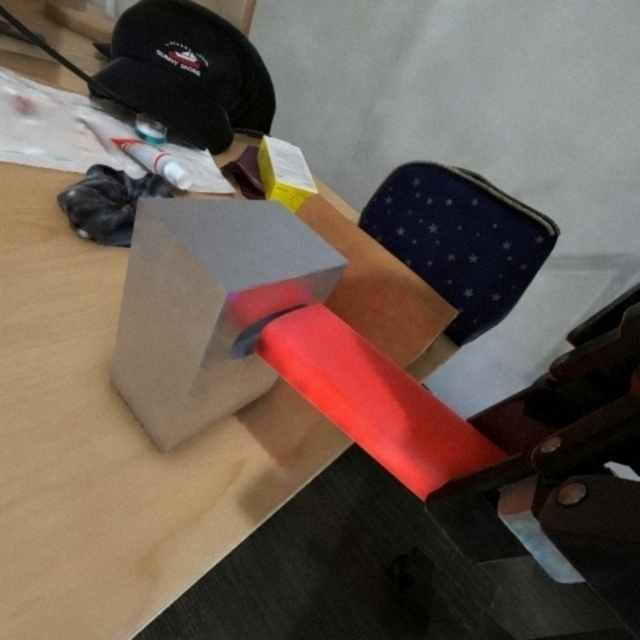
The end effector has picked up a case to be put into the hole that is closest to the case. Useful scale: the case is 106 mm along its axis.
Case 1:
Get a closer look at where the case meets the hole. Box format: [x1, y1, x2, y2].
[190, 180, 540, 530]
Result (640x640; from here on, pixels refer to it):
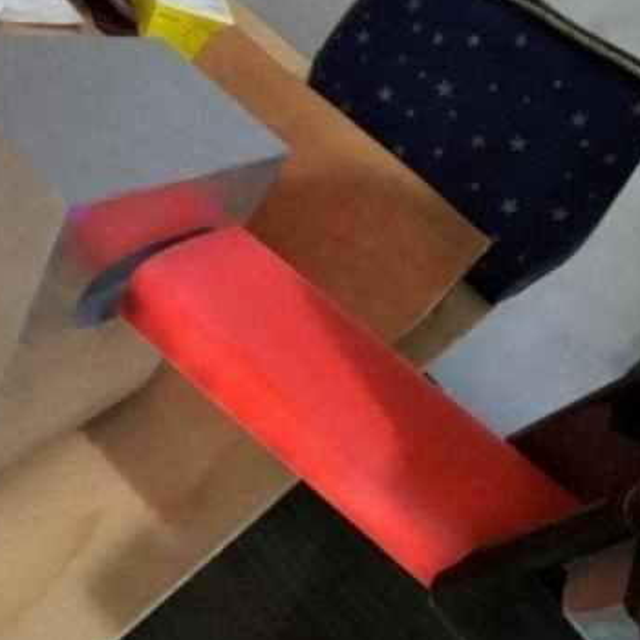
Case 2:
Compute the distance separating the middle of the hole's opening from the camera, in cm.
14.6 cm
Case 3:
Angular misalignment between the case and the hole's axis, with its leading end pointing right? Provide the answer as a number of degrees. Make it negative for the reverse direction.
-5
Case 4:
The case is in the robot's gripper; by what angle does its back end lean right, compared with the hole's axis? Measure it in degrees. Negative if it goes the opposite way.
5
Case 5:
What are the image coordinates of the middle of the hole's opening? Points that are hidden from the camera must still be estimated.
(153, 274)
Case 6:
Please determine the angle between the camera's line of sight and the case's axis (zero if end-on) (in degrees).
66 deg
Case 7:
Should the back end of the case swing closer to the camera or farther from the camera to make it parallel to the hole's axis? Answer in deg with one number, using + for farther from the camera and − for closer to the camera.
6
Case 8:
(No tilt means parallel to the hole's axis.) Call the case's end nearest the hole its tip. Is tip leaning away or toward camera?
away
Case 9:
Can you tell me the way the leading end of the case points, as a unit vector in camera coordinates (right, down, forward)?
[-0.73, -0.58, 0.36]
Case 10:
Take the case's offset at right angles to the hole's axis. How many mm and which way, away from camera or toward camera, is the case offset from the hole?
2 mm away from the camera.
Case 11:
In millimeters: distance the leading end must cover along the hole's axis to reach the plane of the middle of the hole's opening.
4 mm
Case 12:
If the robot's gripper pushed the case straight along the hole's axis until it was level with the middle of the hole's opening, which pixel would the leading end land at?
(175, 257)
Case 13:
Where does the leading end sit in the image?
(187, 269)
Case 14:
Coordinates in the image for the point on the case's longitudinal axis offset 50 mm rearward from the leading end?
(356, 411)
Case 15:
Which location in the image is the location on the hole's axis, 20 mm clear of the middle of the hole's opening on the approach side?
(211, 334)
